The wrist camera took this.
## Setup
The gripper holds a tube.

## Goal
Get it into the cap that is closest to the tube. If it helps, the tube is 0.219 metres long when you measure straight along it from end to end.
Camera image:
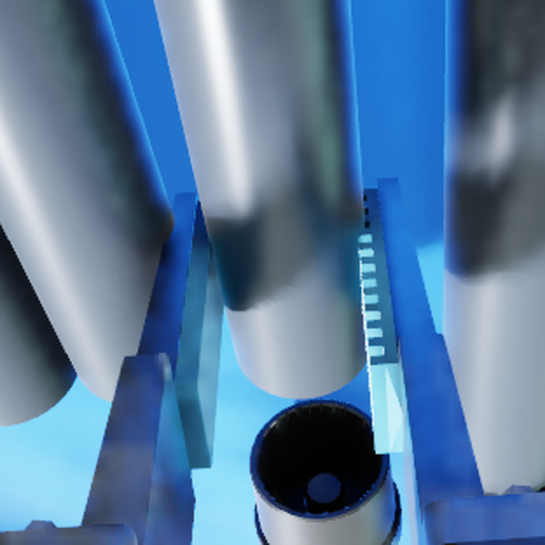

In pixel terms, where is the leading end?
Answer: [303, 342]
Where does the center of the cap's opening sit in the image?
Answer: [319, 457]
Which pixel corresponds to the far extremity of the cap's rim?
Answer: [311, 405]
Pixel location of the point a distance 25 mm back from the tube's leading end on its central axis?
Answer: [290, 254]
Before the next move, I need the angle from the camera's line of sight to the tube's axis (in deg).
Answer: 36
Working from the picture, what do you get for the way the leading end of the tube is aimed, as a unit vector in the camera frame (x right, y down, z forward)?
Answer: [0.06, 0.61, 0.79]
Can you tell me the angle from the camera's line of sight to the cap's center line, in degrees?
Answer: 30
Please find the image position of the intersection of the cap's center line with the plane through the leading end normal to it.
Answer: [302, 350]
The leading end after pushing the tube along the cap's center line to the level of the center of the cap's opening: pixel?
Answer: [320, 449]
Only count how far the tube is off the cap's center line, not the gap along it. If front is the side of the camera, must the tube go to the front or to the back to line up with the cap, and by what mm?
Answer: To the front, 2 mm.
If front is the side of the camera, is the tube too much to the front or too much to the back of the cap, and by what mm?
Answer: Too much to the back, 2 mm.
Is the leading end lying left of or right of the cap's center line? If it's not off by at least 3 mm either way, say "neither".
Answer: neither
